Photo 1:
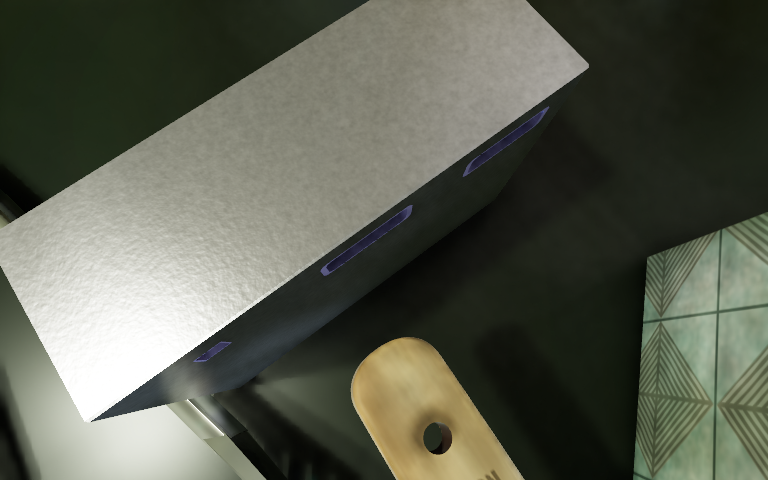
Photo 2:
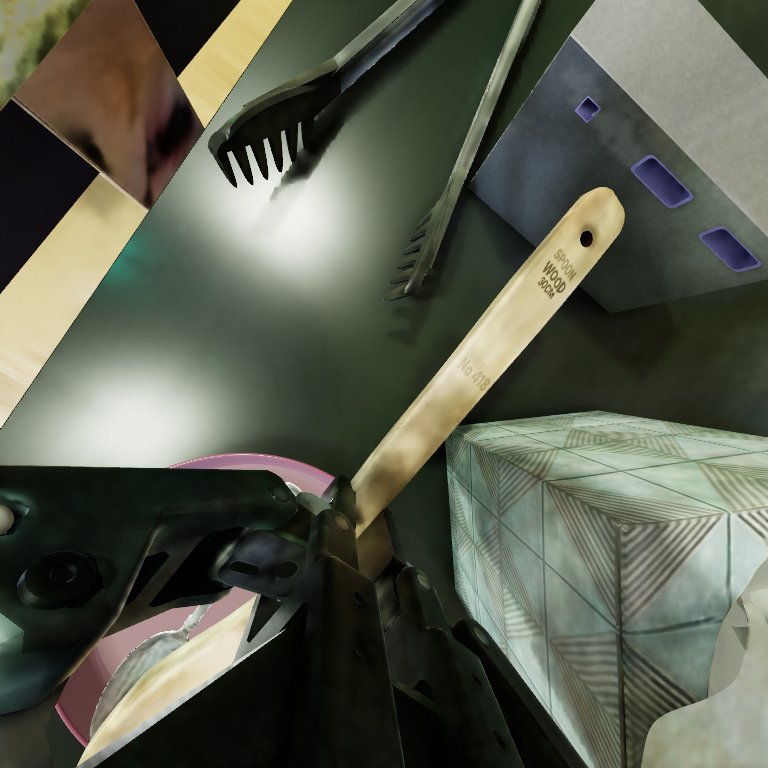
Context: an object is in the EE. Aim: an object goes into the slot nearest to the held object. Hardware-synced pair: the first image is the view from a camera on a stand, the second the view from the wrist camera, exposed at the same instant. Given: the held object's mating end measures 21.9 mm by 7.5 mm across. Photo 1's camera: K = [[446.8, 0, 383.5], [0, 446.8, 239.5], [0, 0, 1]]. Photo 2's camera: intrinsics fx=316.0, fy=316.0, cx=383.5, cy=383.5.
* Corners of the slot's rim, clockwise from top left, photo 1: (325, 266), (407, 207), (406, 218), (329, 272)
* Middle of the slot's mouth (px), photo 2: (661, 182)

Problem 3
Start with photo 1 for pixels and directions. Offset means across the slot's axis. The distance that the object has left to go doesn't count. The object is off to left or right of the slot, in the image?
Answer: Left

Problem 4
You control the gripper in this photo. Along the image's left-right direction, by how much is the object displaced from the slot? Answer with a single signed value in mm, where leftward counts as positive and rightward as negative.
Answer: +12.9 mm
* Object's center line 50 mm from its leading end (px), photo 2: (534, 295)

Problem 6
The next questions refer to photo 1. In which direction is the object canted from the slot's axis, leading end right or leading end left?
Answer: Right

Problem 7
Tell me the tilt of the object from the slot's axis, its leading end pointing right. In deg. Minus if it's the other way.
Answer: 3.3

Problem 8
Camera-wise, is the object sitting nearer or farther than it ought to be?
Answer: nearer
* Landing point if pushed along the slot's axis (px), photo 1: (322, 272)
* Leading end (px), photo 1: (377, 348)
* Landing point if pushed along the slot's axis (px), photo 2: (640, 160)
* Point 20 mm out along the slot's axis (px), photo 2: (634, 220)
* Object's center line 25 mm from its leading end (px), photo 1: (441, 450)
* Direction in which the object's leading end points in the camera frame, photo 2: [0.64, -0.77, 0.04]
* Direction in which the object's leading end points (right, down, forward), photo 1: [-0.55, -0.81, 0.19]
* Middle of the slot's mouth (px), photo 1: (367, 240)

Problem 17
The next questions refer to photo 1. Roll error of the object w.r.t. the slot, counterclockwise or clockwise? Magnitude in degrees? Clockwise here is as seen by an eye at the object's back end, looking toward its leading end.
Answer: Clockwise, 11.3°
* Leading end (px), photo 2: (611, 201)

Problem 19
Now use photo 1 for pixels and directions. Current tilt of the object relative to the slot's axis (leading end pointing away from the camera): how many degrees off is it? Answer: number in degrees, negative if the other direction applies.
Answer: -0.7
